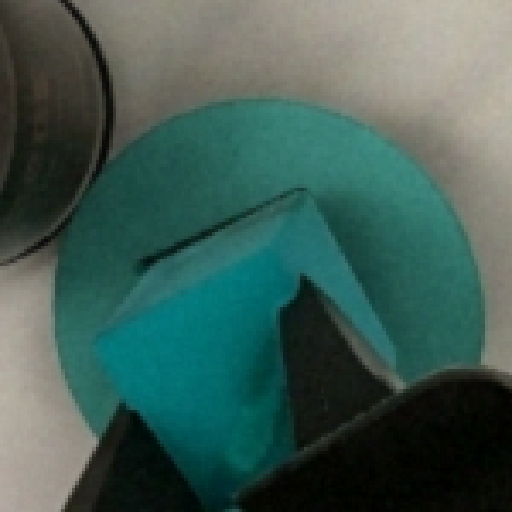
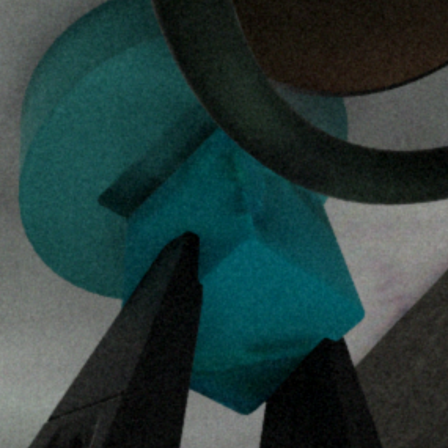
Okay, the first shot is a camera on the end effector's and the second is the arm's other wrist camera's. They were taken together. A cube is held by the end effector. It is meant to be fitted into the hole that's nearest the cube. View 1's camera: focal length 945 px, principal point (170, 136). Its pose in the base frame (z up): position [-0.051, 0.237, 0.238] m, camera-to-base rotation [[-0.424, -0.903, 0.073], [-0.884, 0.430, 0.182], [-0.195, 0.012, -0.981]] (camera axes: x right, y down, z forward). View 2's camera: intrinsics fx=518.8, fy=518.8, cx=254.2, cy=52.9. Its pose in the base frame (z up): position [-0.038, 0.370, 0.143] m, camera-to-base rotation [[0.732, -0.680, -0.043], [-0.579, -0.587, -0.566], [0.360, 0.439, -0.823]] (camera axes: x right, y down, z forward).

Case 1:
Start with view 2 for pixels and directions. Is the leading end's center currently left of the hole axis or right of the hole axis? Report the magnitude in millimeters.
right, 2.8 mm
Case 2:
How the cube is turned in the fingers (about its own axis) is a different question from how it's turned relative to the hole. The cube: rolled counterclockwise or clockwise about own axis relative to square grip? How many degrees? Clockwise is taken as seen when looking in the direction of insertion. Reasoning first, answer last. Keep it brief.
Across its leading end, its midline runs from (174, 250) to (277, 158)
Square in the fingers, that would run from (182, 255) to (269, 153)
So it's rolled about 9° clockwise
Final answer: clockwise, 9 degrees
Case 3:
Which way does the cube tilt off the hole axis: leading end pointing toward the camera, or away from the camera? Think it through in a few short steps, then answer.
If it were straight, the cube would be seen about 47° from end-on
It's seen about 40° from end-on
Its rear end leans 47 - 40 = 7° toward the camera, so its leading end points away from the camera
Final answer: away
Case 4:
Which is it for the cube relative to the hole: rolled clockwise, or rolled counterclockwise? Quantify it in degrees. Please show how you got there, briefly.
Across its leading end, its midline runs from (174, 250) to (277, 158)
Matched to the hole, that would run from (171, 249) to (279, 160)
So it's rolled about 3° counterclockwise
Final answer: counterclockwise, 3 degrees
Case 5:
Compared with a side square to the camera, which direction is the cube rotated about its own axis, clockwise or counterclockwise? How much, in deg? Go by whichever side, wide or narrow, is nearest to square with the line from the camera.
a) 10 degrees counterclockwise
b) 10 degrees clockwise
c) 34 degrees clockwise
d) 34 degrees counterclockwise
d
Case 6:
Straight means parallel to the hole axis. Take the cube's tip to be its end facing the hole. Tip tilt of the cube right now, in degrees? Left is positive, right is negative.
-8°
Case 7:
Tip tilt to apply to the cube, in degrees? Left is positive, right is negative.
+8°
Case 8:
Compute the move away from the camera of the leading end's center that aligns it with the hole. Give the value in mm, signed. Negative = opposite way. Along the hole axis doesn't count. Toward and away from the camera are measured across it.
-3.5
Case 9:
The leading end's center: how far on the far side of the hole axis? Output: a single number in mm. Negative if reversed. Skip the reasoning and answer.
3.5
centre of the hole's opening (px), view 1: (258, 314)
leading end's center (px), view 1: (270, 309)
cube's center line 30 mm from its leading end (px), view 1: (236, 364)
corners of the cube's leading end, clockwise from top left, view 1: (148, 266), (306, 185), (401, 356), (237, 426)
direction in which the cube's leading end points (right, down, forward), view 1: [0.30, -0.15, 0.94]
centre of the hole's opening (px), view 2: (202, 180)
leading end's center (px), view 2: (224, 205)
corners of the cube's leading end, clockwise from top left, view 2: (120, 216), (227, 116), (321, 195), (223, 281)
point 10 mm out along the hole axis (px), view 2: (212, 204)
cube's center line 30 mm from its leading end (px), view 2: (245, 294)
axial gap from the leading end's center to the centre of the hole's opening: 9.0 mm
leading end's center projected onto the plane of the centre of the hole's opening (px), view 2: (215, 184)
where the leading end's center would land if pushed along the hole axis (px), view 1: (274, 301)
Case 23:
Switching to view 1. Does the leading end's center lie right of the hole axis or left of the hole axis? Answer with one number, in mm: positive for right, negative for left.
3.4
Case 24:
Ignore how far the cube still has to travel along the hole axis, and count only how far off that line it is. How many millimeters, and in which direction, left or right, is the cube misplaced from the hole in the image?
3.4 mm, right
